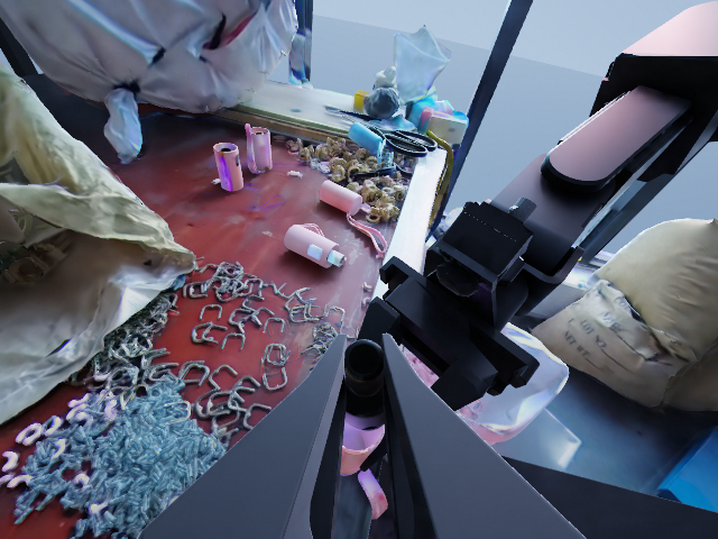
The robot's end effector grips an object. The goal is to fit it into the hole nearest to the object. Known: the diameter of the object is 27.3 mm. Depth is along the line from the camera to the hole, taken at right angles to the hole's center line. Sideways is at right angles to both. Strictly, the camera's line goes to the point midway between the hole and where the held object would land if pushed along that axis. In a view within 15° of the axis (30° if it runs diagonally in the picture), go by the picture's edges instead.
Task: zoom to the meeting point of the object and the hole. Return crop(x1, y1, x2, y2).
crop(260, 330, 450, 520)
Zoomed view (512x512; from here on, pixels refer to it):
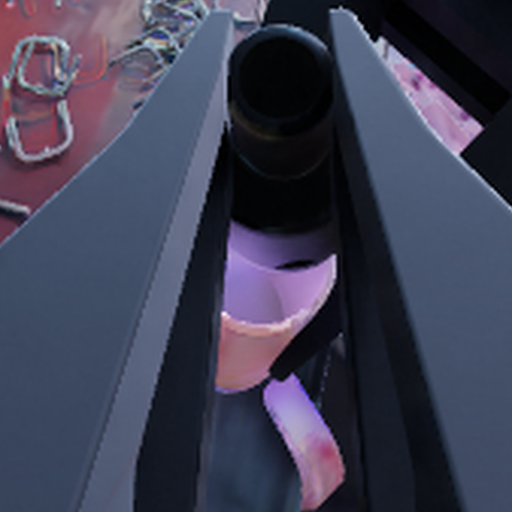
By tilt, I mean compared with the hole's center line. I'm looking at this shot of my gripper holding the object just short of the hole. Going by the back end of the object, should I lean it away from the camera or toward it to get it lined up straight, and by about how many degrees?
Away from the camera, 10.0°
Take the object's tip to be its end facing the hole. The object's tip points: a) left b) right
b
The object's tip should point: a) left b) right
a
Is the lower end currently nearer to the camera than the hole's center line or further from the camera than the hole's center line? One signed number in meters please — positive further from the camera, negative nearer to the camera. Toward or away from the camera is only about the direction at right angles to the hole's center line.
0.0021
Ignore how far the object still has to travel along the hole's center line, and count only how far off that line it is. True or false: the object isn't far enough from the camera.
False
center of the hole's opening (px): [261, 243]
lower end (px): [284, 187]
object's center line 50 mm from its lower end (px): [280, 84]
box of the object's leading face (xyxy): [208, 110, 360, 274]
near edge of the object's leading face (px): [252, 266]
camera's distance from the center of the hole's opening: 17.4 cm
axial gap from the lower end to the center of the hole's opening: 0.0244 m
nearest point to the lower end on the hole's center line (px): [280, 198]
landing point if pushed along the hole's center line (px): [265, 233]
